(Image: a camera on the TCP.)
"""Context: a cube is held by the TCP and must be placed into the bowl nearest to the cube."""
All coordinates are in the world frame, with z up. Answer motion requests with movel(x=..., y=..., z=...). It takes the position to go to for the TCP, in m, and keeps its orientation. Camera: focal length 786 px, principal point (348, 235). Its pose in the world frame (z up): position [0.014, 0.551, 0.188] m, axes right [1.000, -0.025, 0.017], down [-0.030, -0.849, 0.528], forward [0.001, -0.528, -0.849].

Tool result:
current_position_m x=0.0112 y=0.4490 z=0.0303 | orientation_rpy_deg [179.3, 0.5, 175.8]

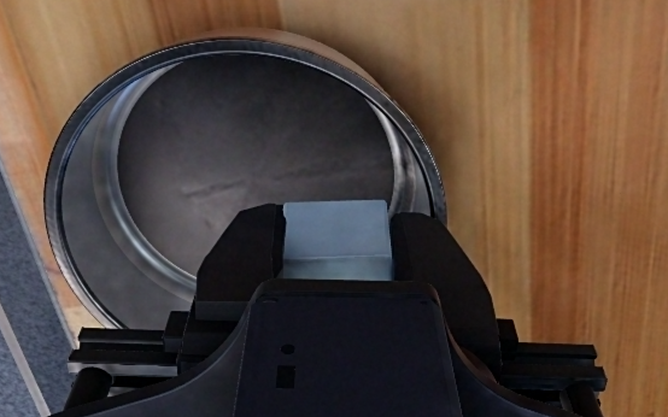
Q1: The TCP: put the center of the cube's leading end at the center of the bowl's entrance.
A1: movel(x=-0.0102, y=0.4510, z=0.0282)
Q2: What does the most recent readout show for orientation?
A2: [179.3, 0.5, 175.8]
